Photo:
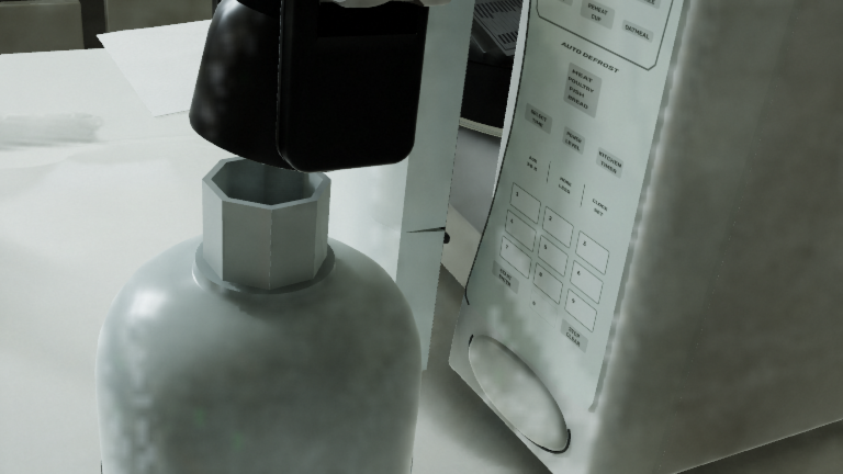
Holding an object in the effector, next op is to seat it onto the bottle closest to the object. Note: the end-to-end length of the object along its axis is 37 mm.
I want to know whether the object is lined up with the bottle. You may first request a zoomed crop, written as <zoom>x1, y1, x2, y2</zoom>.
<zoom>100, 20, 370, 290</zoom>
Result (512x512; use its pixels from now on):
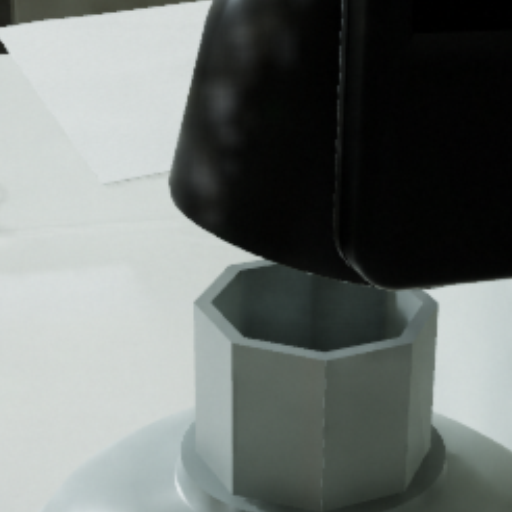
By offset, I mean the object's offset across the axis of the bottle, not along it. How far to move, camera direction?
3.4 mm away from the camera.
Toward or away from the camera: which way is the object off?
Toward the camera
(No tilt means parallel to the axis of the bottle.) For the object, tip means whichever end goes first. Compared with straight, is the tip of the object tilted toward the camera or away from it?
The tip is tilted 7.5° toward the camera.
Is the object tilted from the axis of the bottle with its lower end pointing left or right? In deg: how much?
Left, 13.2°
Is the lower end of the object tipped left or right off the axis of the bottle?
Left
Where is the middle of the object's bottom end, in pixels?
(319, 232)
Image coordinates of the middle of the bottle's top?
(318, 302)
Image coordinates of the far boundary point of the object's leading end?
(316, 190)
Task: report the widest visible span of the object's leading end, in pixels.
314 px
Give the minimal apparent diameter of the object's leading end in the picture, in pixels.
87 px
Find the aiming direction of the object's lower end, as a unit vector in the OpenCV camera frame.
[-0.31, 0.89, 0.33]
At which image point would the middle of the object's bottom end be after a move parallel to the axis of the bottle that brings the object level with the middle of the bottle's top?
(317, 319)
